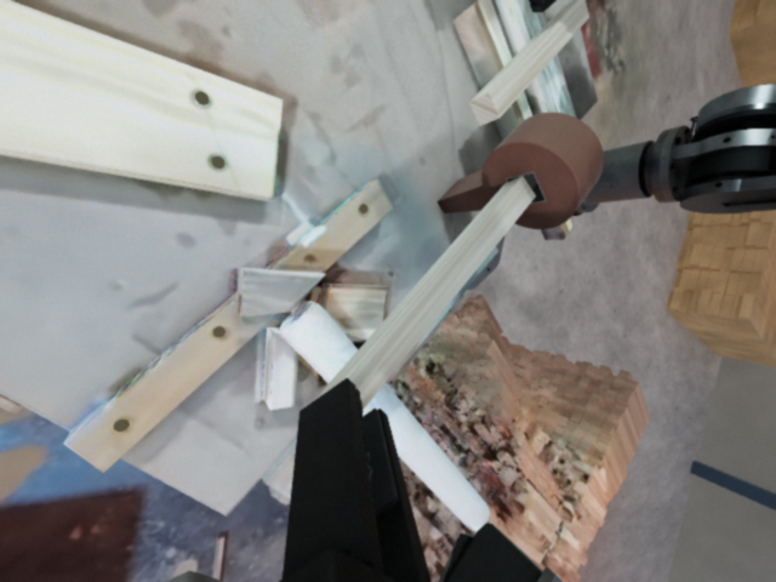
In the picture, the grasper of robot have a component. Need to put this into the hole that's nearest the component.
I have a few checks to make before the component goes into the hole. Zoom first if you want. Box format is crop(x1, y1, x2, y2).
crop(460, 150, 590, 280)
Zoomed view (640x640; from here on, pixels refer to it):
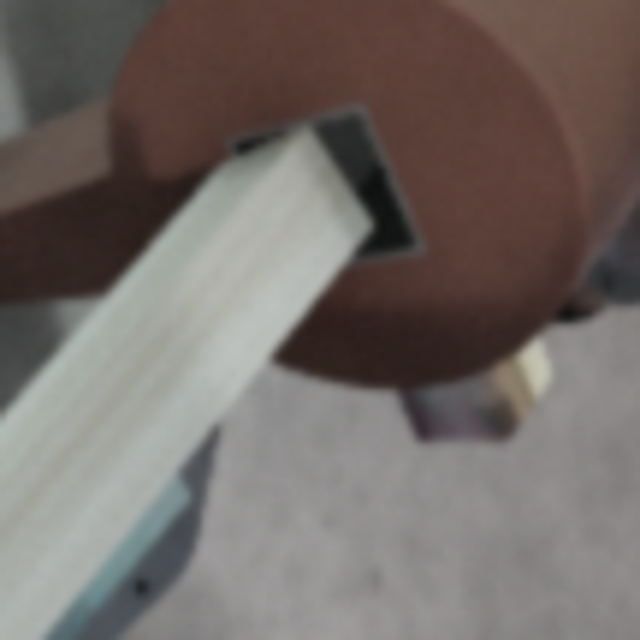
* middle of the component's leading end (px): (296, 194)
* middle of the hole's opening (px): (323, 195)
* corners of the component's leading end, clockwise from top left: (220, 164), (308, 122), (376, 225), (285, 259)
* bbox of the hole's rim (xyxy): [233, 112, 417, 268]
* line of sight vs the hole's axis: 44 degrees
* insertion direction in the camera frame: [0.64, -0.70, 0.32]
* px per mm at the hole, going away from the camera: 5.6
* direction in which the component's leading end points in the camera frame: [0.64, -0.70, 0.33]
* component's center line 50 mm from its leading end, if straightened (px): (111, 415)
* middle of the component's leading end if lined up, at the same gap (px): (322, 196)
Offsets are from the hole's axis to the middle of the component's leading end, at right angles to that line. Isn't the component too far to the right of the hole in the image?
No
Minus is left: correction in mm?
3 mm
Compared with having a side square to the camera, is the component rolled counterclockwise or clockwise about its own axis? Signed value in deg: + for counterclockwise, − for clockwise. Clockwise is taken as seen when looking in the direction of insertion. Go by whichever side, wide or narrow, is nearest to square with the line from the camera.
-23
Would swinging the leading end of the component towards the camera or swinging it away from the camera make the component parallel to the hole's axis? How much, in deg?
0 degrees
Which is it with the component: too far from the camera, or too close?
Too far from the camera, 3 mm.
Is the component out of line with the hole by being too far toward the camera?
No
